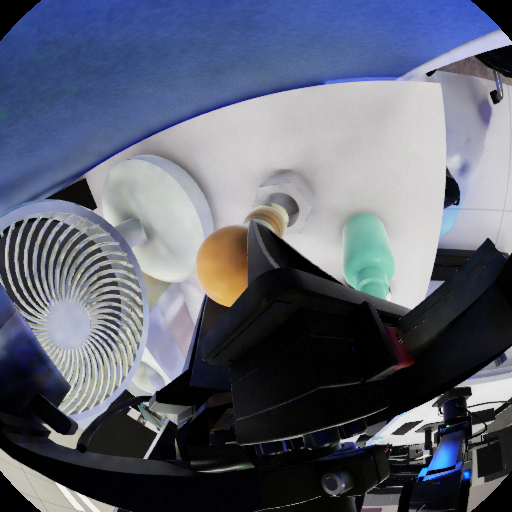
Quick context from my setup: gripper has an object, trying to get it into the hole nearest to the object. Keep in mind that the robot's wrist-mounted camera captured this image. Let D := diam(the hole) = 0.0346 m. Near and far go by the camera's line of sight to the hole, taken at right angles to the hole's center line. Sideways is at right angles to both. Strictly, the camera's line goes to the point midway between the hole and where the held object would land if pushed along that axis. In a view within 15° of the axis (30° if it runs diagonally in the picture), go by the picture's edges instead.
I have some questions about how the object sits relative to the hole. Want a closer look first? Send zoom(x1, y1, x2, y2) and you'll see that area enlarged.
zoom(150, 140, 370, 360)
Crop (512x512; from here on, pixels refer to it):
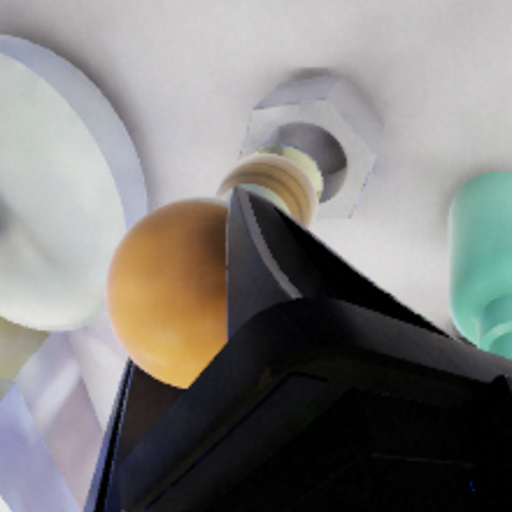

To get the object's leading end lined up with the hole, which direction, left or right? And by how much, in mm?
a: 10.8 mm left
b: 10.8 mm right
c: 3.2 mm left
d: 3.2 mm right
d

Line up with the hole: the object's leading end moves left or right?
Right

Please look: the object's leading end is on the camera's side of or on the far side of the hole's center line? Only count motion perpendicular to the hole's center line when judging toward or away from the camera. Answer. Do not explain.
Far side

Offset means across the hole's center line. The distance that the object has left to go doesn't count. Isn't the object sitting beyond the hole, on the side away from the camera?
Yes

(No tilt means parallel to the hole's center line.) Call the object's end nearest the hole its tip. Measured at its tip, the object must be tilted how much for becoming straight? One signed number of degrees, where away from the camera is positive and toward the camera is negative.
-7°

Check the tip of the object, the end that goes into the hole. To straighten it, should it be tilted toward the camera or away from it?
Toward the camera
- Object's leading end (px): (282, 183)
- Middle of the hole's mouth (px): (302, 164)
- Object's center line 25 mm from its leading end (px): (264, 206)
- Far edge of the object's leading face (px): (263, 214)
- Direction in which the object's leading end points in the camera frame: [0.29, -0.45, 0.85]
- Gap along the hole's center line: 12.3 mm
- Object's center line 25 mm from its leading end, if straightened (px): (262, 215)
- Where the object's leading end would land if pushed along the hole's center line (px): (290, 169)
